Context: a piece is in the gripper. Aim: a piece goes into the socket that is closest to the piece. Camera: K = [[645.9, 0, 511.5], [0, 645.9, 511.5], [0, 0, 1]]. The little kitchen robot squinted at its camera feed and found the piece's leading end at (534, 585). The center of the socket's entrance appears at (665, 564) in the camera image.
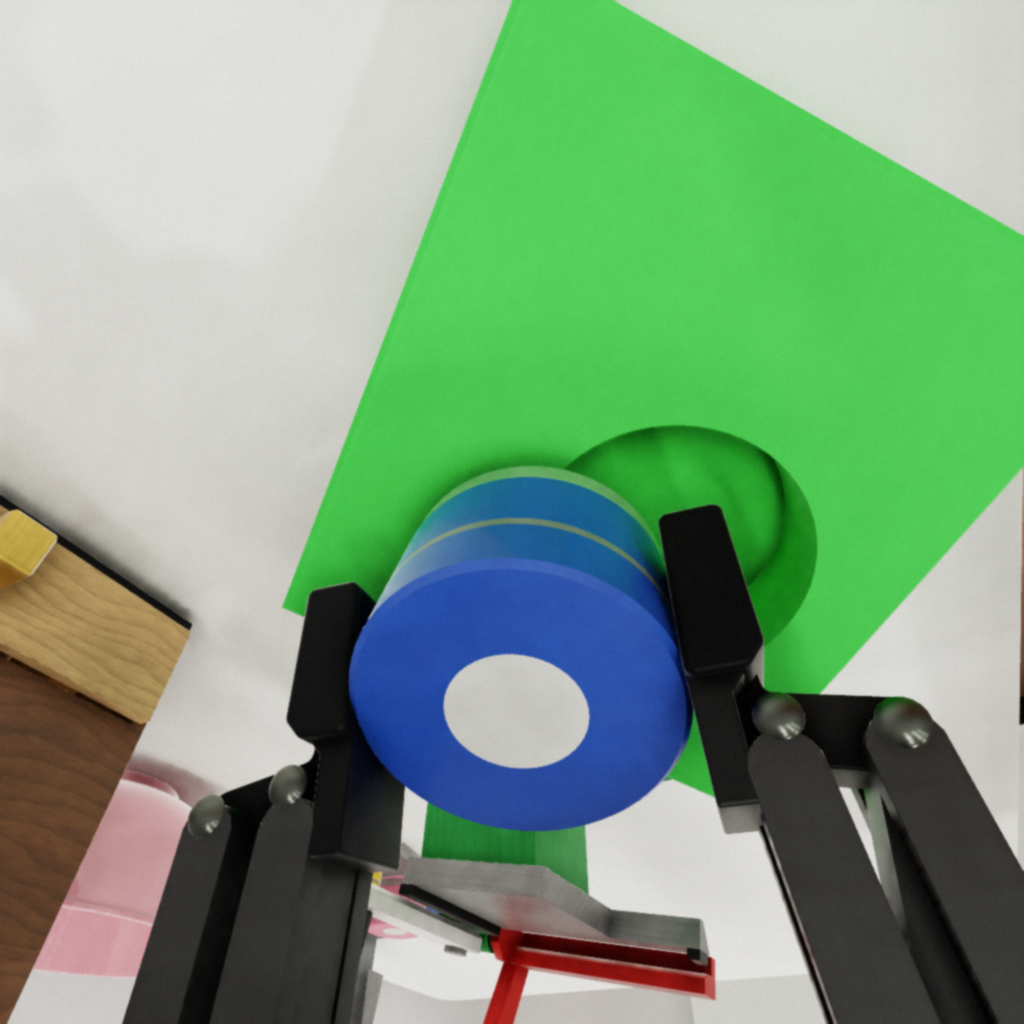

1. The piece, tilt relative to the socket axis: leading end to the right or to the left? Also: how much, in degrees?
1° right

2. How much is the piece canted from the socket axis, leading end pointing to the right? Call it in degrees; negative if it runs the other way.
1

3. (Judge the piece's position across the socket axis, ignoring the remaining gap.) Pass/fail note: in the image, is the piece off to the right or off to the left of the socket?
Off to the left

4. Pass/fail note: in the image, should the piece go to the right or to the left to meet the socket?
To the right

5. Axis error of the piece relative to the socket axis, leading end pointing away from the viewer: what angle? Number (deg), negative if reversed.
-1
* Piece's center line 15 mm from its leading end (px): (525, 647)
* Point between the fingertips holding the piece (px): (519, 593)
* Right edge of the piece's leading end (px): (665, 579)
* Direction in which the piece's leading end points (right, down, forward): [0.11, -0.42, 0.90]
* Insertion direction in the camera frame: [0.09, -0.41, 0.91]
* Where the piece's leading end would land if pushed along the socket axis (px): (537, 566)
